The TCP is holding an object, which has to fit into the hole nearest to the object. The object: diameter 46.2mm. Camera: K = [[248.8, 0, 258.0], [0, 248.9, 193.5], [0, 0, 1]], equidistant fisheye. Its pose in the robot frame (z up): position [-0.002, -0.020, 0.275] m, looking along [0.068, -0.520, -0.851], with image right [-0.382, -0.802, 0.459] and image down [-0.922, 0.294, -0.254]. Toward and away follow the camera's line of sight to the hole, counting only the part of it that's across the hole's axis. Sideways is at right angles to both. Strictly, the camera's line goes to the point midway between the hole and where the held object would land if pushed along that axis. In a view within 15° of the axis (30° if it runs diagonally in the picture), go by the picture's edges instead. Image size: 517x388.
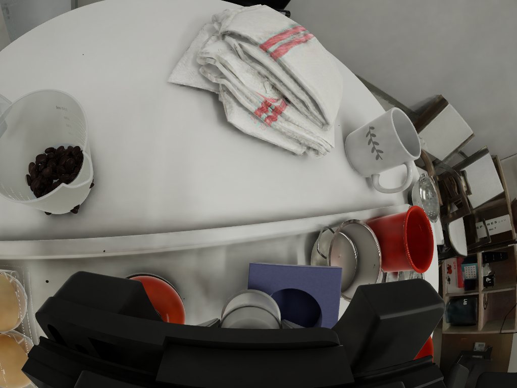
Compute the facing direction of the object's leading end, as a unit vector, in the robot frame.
[-0.18, -0.40, -0.90]
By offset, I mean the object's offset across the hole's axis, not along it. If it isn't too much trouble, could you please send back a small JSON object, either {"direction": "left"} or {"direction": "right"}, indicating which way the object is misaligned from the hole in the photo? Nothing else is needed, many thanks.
{"direction": "left"}
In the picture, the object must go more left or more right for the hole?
More right
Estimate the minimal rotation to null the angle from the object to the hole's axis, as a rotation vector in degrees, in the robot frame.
[-13, 5, 0]
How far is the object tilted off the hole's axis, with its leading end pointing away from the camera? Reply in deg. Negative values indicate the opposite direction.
8
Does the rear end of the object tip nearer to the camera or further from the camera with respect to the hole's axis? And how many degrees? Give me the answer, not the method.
Nearer, 8°
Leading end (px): (250,317)
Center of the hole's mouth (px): (290,318)
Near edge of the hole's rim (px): (308,293)
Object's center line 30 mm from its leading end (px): (250,326)
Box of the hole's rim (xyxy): [259, 288, 322, 347]
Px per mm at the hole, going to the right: 1.2
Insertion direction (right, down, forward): [0.21, 0.25, 0.94]
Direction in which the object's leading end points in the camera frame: [-0.02, 0.27, 0.96]
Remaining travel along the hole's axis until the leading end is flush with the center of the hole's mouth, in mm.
Can't tell exactly from nearly end-on: about 0 to 20 mm. A side view would settle it.
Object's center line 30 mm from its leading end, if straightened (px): (240,327)
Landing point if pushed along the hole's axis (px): (252,315)
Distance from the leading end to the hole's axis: 30.1 mm
